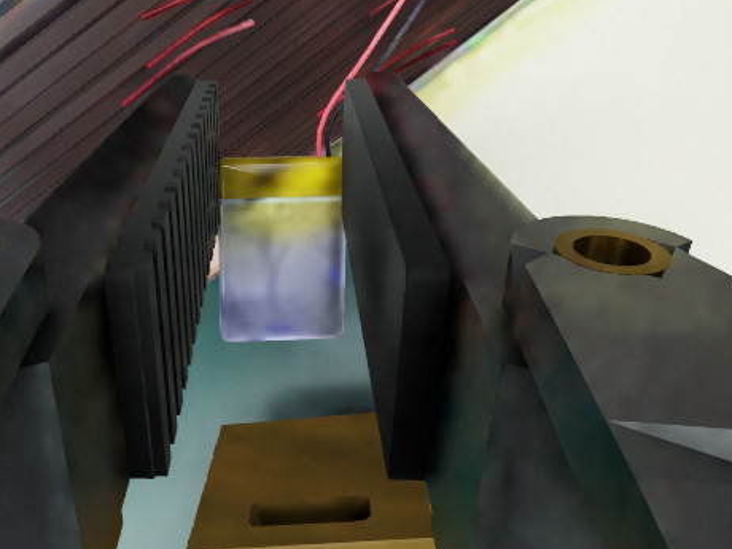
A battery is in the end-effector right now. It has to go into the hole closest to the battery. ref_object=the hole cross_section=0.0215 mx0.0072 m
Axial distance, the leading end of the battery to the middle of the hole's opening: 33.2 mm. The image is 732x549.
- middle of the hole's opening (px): (309, 511)
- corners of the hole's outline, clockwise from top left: (251, 502), (369, 494), (371, 520), (247, 527)
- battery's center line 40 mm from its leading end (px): (281, 83)
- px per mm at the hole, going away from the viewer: 3.5
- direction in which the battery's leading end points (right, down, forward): [0.01, 0.97, 0.26]
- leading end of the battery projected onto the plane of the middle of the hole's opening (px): (307, 505)
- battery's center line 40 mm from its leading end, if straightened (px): (242, 87)
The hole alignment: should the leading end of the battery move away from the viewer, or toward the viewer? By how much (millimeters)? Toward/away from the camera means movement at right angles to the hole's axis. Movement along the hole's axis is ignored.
toward, 1.7 mm
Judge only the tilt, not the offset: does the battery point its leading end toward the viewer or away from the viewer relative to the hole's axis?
toward
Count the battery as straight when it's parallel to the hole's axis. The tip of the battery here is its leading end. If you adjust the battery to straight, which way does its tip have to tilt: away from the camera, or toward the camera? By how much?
Away from the camera, 4 degrees
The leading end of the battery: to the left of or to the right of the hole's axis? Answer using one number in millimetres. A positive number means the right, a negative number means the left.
-0.1
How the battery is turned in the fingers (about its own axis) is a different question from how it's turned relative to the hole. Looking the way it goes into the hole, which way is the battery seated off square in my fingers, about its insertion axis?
Counterclockwise
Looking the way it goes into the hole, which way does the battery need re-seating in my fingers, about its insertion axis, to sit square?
Clockwise
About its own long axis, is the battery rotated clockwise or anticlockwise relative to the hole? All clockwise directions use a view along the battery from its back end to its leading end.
anticlockwise
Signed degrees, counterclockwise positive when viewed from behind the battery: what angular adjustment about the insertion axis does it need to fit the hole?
-11
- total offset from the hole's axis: 1.7 mm
